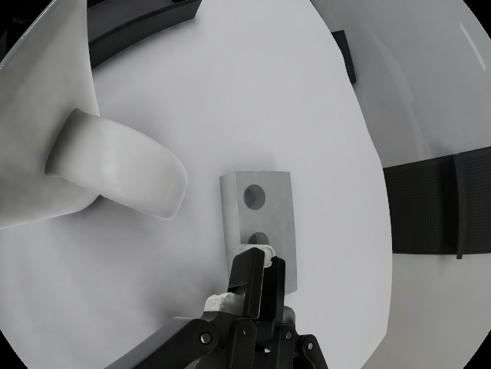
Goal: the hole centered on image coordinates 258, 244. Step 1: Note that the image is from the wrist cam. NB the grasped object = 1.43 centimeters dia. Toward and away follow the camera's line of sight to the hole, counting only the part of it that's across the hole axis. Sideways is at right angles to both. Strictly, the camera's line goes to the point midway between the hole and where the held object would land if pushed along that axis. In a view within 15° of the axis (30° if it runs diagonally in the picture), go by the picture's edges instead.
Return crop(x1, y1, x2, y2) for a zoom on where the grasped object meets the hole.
crop(190, 190, 300, 300)
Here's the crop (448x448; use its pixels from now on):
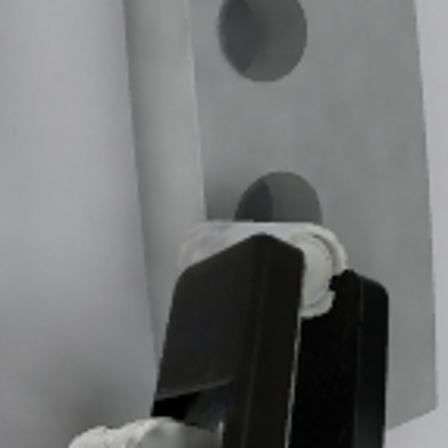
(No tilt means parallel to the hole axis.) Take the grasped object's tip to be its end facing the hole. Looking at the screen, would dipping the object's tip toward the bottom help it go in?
No
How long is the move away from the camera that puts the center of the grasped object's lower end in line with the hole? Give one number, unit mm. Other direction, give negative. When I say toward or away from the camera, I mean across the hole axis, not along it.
11
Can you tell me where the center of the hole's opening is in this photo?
[279, 222]
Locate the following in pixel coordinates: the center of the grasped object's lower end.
[213, 262]
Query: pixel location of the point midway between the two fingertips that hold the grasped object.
[281, 279]
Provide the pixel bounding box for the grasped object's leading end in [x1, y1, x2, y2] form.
[175, 220, 250, 304]
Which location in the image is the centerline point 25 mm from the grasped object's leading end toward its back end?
[299, 270]
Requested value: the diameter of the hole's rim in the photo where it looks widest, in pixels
103 px
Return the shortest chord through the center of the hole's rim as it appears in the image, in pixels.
86 px
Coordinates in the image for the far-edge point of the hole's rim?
[319, 235]
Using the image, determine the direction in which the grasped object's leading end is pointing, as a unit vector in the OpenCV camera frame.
[-0.49, 0.25, 0.83]
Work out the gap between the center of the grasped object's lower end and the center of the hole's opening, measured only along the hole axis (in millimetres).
1 mm
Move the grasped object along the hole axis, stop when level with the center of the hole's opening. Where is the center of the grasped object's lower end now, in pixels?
[210, 261]
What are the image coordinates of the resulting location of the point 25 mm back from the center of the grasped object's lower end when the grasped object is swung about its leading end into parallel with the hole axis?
[298, 294]
